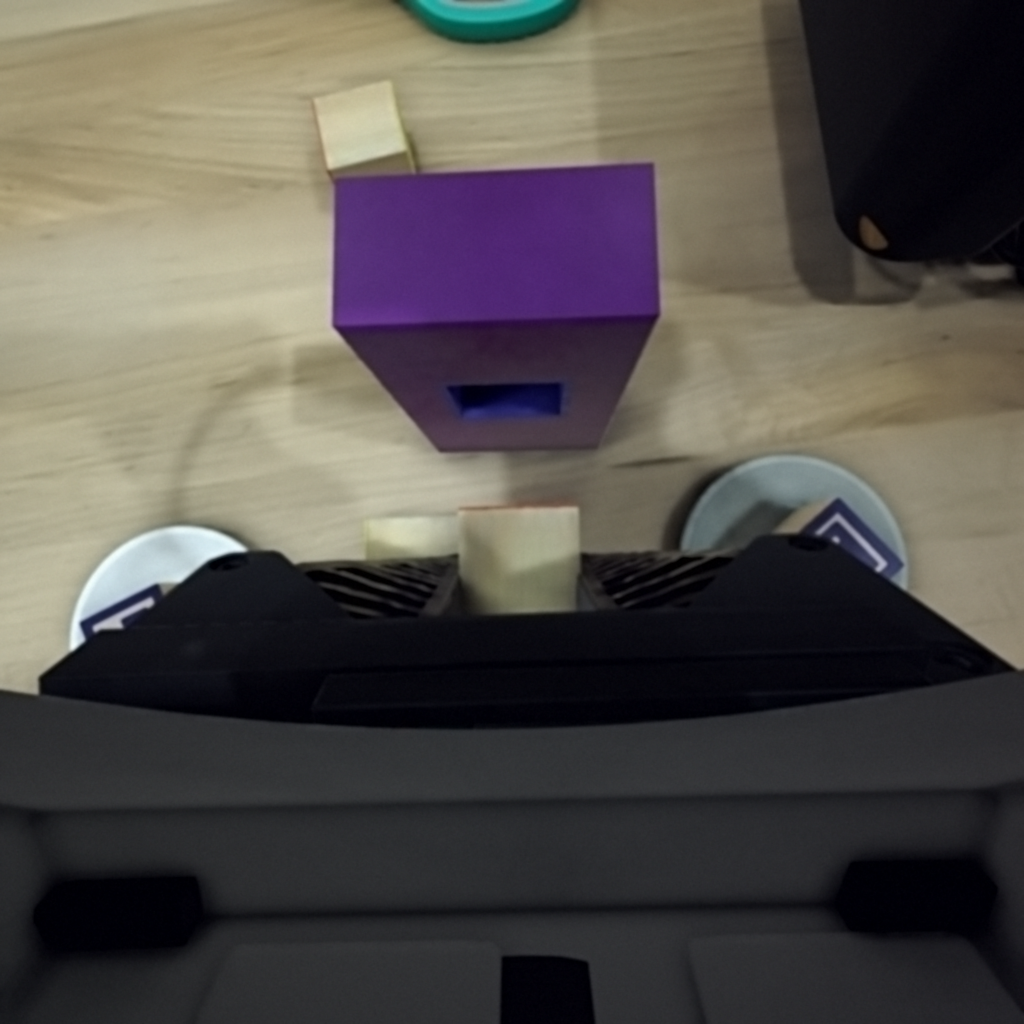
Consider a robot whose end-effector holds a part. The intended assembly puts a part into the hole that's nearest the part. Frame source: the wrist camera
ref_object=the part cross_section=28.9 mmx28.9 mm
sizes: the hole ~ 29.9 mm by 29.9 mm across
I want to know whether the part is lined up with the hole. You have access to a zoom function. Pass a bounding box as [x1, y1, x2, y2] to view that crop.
[350, 300, 710, 660]
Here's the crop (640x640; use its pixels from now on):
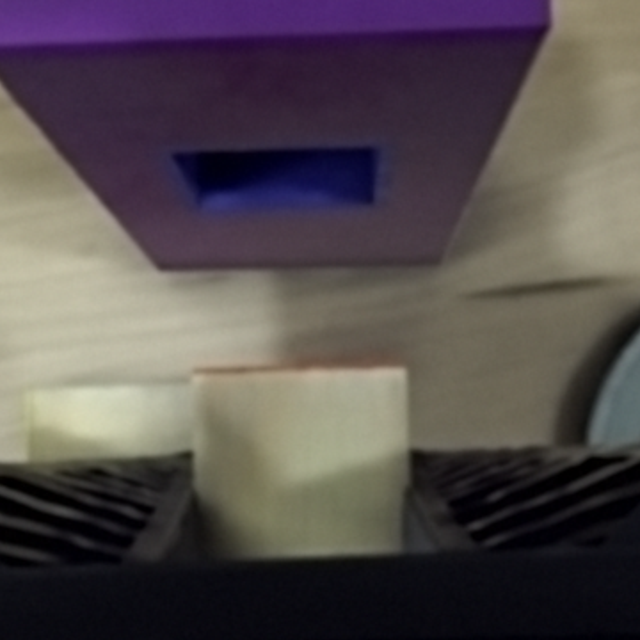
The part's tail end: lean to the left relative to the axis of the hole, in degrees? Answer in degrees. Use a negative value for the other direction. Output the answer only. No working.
-1
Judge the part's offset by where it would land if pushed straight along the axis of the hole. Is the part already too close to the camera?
Yes
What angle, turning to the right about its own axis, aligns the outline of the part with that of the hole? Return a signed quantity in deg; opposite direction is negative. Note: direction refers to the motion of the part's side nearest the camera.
-2
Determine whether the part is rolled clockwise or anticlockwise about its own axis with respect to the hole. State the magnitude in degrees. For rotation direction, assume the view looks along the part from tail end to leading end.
clockwise, 2°
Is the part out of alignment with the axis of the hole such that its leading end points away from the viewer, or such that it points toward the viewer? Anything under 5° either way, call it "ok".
ok
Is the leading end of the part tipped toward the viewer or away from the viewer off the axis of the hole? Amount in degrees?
toward, 1°
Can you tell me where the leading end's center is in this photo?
(298, 374)
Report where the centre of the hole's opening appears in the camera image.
(281, 181)
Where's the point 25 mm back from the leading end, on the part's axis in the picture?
(303, 543)
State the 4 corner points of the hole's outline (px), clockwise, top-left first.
(170, 152), (381, 146), (374, 205), (199, 209)
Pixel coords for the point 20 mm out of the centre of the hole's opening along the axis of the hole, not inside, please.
(283, 307)
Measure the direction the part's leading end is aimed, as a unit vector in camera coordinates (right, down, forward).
[-0.03, -1.00, 0.09]
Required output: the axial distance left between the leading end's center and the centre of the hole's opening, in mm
30.7 mm
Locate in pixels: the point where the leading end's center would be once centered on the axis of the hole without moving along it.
(284, 377)
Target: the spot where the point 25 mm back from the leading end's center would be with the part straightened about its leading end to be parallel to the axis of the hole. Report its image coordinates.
(301, 544)
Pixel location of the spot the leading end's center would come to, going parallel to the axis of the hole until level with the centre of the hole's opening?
(296, 174)
